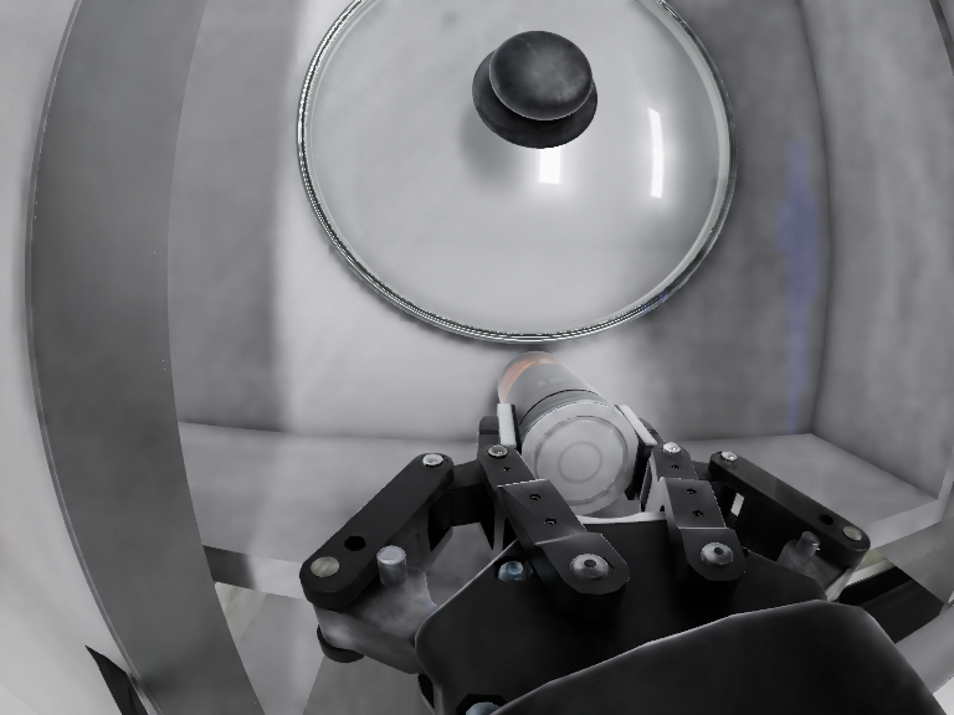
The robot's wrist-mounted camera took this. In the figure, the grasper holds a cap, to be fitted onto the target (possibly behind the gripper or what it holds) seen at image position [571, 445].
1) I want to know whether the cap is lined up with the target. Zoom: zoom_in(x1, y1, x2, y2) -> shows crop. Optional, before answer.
zoom_in(470, 340, 660, 530)
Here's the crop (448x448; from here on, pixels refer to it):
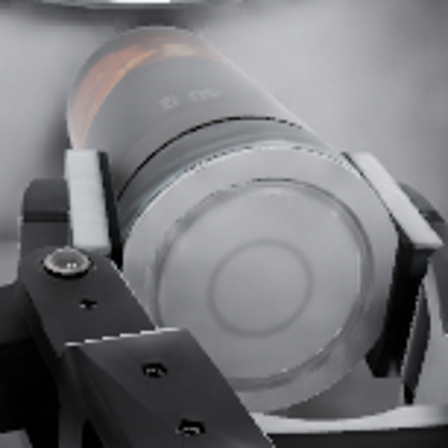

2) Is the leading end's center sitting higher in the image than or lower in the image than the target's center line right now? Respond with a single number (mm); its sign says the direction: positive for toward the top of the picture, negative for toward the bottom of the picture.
0

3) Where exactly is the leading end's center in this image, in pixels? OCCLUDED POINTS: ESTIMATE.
(241, 251)

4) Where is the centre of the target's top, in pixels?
(239, 247)

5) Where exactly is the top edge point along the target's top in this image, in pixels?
(247, 114)

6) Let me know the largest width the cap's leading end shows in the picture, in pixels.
275 px

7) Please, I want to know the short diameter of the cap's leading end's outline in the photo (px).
241 px

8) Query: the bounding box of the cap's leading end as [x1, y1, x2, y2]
[105, 119, 372, 370]

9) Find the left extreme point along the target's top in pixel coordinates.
(104, 251)

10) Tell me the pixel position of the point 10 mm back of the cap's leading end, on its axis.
(256, 280)

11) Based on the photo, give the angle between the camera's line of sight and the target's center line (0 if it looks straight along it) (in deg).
25°

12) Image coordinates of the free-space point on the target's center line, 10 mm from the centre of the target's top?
(255, 272)

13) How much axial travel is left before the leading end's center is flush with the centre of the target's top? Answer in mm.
2 mm

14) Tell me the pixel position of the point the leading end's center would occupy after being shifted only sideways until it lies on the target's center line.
(243, 253)

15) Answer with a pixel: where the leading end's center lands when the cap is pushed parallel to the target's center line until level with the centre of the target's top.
(238, 245)

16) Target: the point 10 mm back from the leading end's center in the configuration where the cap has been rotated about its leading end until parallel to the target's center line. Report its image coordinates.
(257, 277)

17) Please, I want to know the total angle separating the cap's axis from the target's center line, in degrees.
3°
